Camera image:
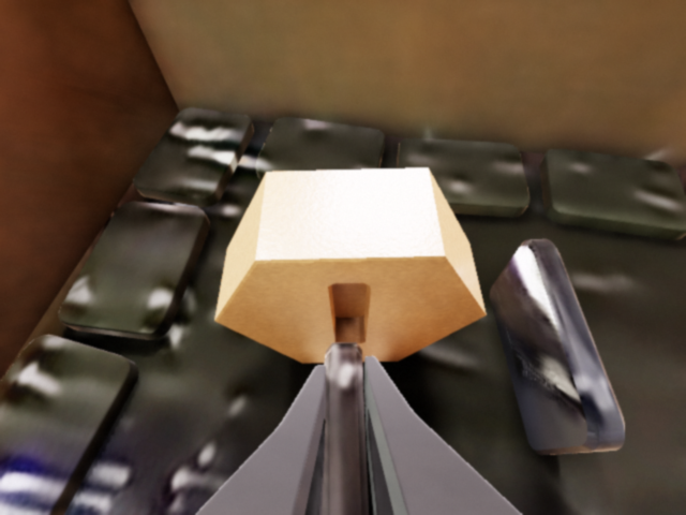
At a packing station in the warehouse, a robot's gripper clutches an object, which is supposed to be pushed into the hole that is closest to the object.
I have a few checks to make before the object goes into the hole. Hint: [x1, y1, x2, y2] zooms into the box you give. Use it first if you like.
[220, 195, 540, 515]
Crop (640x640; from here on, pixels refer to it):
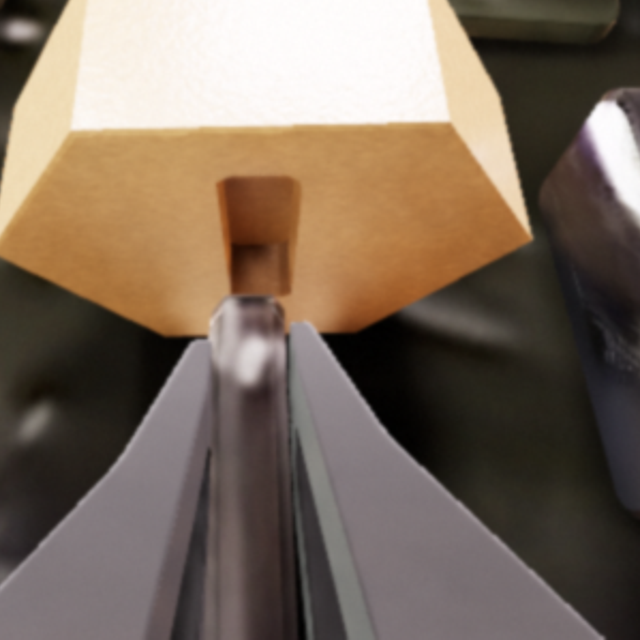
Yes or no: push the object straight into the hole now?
No. Swing the object's rear end 7° closer to the camera, pivoting on its leading end. Move the object 2.2 mm right and 2.8 mm closer to the camera. Then guide it straight in.
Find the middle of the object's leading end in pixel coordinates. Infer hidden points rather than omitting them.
(250, 316)
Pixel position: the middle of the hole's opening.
(260, 248)
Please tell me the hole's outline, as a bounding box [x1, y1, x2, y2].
[215, 175, 305, 298]
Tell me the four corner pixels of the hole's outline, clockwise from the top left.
(215, 177), (305, 175), (290, 296), (229, 298)
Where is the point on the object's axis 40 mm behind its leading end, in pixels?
(255, 561)
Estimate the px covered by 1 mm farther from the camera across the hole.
1.9
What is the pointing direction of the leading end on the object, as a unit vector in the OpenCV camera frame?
[-0.02, -0.91, 0.41]
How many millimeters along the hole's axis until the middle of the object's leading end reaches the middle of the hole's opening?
12.4 mm
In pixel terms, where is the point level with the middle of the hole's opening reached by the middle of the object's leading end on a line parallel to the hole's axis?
(249, 253)
